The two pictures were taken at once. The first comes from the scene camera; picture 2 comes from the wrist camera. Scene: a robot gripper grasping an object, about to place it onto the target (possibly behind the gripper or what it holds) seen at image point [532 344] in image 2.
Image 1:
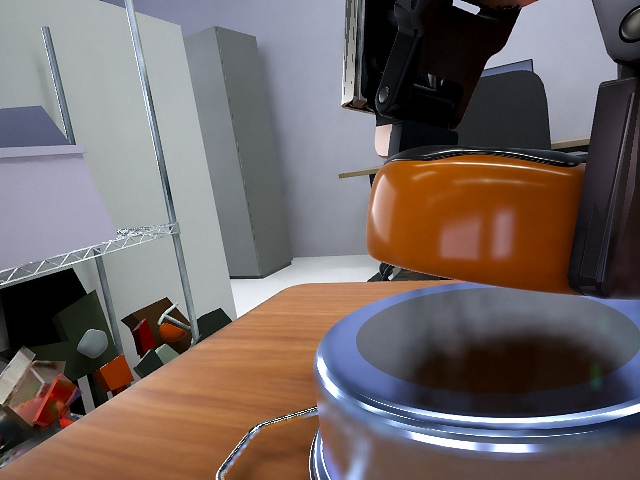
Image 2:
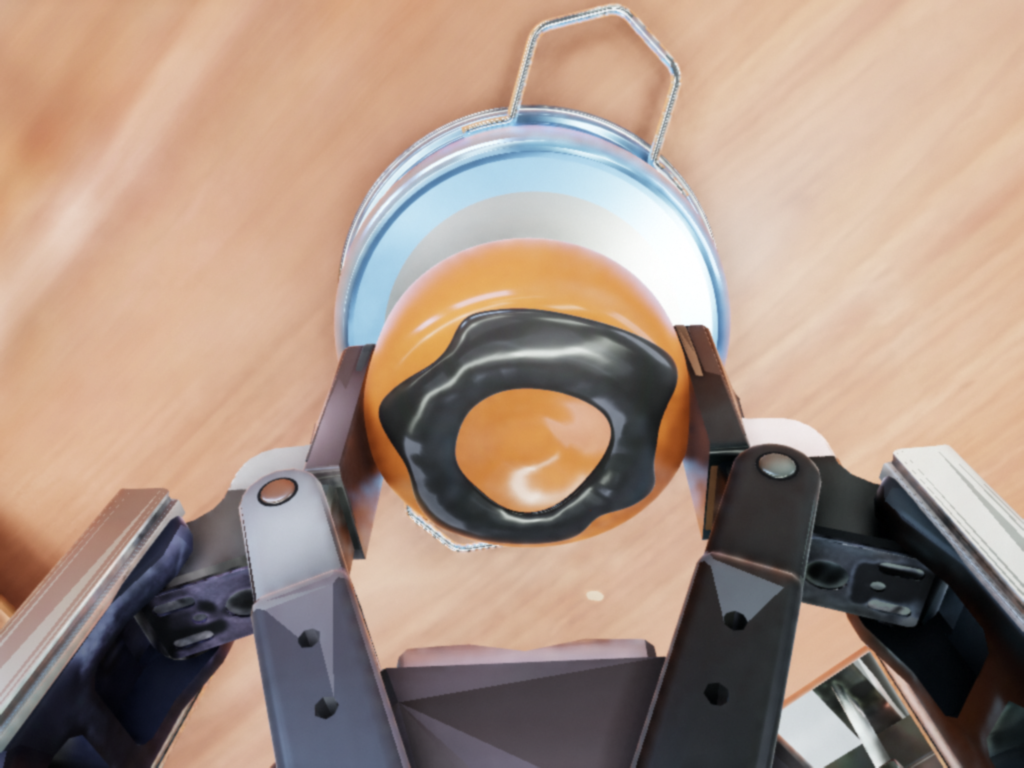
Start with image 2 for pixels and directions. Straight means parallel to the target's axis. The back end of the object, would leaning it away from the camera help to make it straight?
No
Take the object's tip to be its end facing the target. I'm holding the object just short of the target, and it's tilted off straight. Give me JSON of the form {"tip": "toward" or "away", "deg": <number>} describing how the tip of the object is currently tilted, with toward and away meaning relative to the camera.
{"tip": "toward", "deg": 16}
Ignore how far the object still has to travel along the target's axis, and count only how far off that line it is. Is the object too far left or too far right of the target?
left
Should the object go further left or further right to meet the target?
right
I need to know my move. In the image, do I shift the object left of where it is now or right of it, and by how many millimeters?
Right of it, 1 mm
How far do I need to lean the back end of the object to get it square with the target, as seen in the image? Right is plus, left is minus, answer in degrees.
2°
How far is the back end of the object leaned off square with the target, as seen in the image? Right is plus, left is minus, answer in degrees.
-2°
